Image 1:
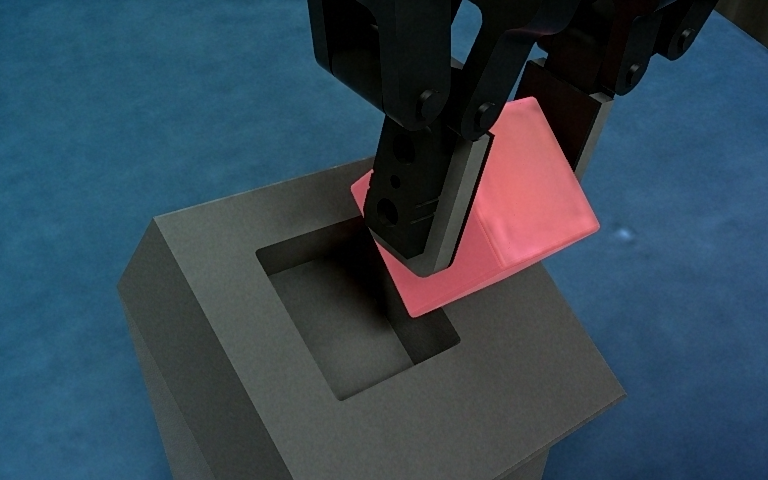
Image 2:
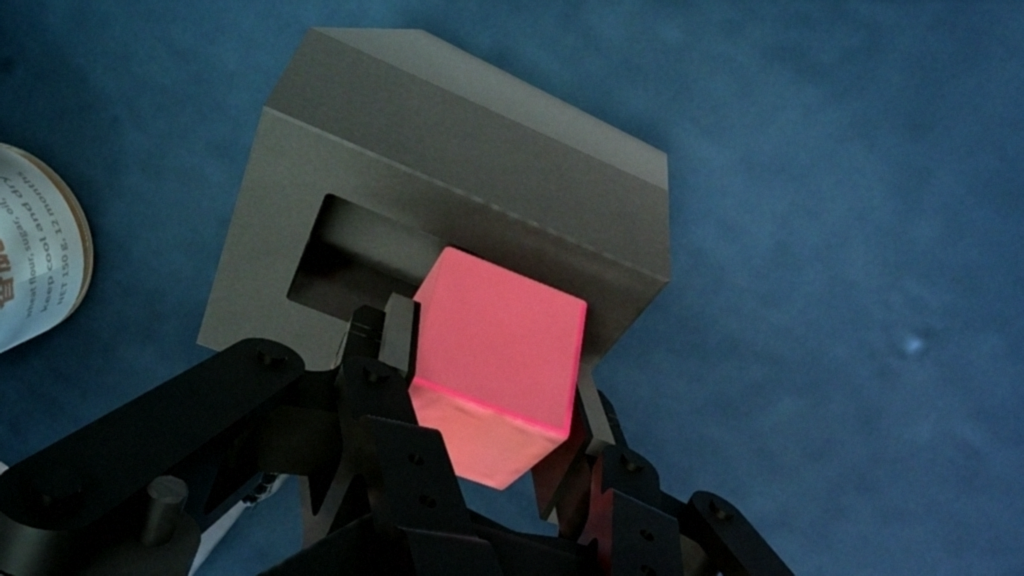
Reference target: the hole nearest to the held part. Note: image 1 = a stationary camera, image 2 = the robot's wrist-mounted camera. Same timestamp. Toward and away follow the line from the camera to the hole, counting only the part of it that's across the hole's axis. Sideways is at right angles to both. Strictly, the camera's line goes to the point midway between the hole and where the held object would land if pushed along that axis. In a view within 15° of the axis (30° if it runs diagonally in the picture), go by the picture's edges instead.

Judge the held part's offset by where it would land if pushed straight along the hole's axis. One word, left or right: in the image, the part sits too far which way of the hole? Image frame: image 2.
right
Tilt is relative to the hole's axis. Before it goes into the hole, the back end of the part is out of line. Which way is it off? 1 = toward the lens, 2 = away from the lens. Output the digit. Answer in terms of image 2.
2
